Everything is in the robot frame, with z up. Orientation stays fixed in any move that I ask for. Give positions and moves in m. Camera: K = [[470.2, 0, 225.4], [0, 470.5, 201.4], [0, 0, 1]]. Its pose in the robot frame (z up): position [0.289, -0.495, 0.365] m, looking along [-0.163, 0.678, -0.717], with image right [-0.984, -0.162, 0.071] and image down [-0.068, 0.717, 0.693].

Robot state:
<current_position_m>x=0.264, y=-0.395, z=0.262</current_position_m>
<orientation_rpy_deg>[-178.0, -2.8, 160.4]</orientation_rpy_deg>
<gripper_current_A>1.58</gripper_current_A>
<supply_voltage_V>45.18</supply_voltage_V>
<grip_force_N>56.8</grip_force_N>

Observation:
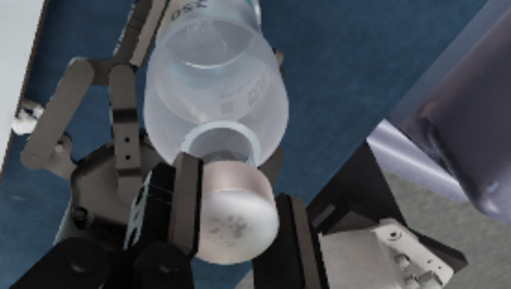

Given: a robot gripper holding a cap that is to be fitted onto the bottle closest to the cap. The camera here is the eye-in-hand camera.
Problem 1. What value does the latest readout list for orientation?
[-178.0, -2.8, 160.4]
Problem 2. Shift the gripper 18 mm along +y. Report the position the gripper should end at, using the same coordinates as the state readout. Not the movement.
x=0.264, y=-0.377, z=0.262
